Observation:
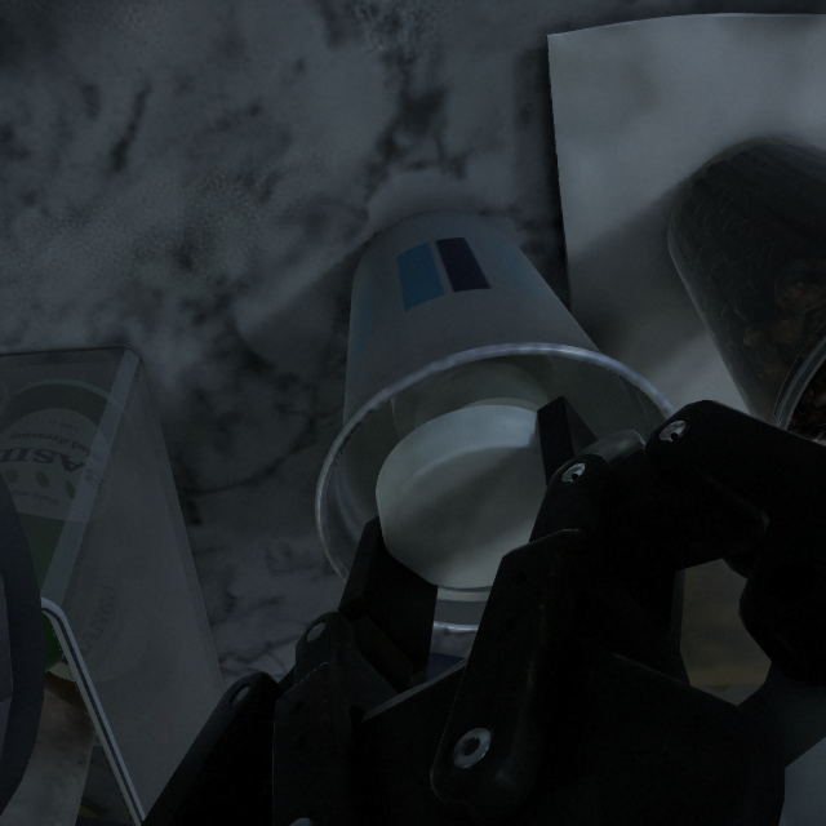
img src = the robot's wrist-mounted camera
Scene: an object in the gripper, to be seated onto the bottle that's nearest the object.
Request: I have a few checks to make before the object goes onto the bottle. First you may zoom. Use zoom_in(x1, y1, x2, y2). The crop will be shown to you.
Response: zoom_in(230, 220, 640, 630)
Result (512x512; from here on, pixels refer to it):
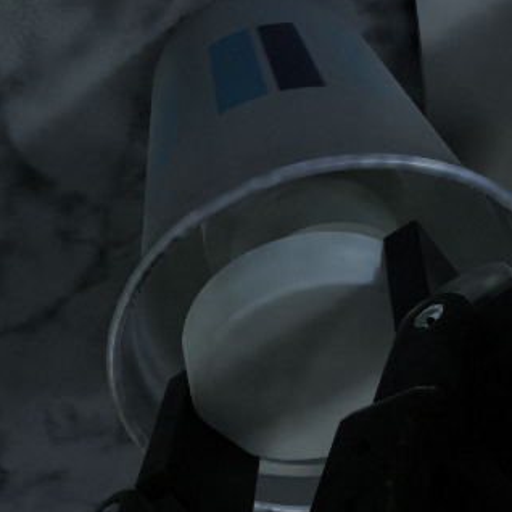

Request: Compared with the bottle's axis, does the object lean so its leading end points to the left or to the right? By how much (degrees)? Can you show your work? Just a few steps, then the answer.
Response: Leading end at (306, 327)
10 mm back along its center line: (318, 366)
If it were straight, that would be at (315, 364)
The difference has a component of 1.6 px to the right
At about 5.58 px/mm, that's 1.6 / 5.58 = 0.3 mm
Its rear end leans asin(0.3 / 10) = 2° that way, so its leading end points to the left
Answer: Left, 2 degrees

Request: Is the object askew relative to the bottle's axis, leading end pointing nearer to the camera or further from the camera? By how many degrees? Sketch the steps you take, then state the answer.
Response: If it were straight, the object would be seen about 42° from end-on
It's seen about 46° from end-on
Its rear end leans 46 - 42 = 4° further from the camera, so its leading end points nearer to the camera
Answer: Nearer, 4 degrees

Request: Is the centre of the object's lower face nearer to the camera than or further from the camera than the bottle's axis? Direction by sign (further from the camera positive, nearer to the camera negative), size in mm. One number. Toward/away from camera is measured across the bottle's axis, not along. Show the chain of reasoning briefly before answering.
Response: Leading end at (306, 327), bottle at (328, 296)
Gap along the axis ≈ 32.2 mm
Pushed straight on, it lands at (281, 228)
Its miss has a component of 78.0 px nearer to the camera
Scale that way ≈ 3.56 px/mm
Offset = 78.0 / 3.56 = 21.9 mm
Answer: -21.9

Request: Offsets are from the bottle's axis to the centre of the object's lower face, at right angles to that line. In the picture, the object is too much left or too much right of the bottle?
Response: Too much left

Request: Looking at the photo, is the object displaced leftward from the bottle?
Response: Yes

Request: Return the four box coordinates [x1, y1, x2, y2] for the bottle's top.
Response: [238, 222, 416, 363]

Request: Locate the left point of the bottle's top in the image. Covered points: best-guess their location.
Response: (240, 320)

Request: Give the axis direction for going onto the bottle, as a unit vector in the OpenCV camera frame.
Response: [-0.11, -0.59, 0.80]
